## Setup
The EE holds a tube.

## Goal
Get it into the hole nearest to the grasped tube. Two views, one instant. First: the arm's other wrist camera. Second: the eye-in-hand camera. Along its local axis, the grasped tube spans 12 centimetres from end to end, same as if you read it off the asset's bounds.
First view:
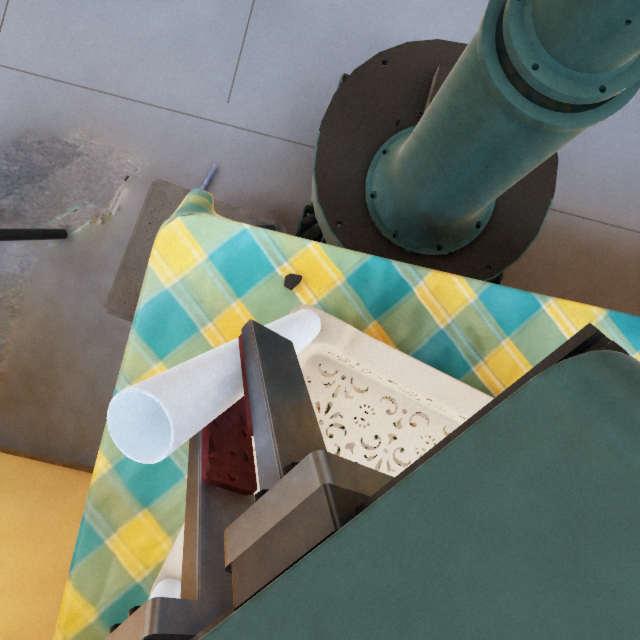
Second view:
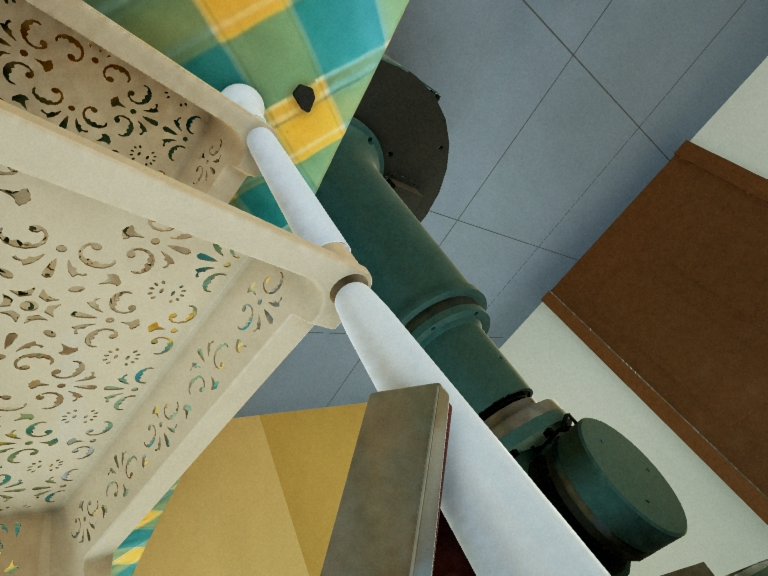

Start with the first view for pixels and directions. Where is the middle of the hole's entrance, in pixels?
[305, 324]
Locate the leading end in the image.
[306, 324]
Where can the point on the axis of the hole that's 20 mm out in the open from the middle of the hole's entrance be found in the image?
[305, 324]
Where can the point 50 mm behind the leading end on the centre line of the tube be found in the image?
[266, 349]
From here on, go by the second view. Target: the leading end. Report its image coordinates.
[353, 299]
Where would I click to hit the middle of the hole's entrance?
[349, 289]
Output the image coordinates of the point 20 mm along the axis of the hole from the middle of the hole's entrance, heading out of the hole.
[371, 326]
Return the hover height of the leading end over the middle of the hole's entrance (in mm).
5.1 mm
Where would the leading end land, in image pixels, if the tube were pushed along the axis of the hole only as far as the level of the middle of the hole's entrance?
[348, 291]
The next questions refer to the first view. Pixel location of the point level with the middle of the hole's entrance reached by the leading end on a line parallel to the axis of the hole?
[306, 324]
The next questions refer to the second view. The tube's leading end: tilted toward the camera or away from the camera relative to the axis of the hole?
away
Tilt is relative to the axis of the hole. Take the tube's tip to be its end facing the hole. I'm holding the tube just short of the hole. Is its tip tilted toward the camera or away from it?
Away from the camera.
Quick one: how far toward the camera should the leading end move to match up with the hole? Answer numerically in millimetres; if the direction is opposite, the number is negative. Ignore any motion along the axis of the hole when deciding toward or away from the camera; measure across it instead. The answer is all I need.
0.4
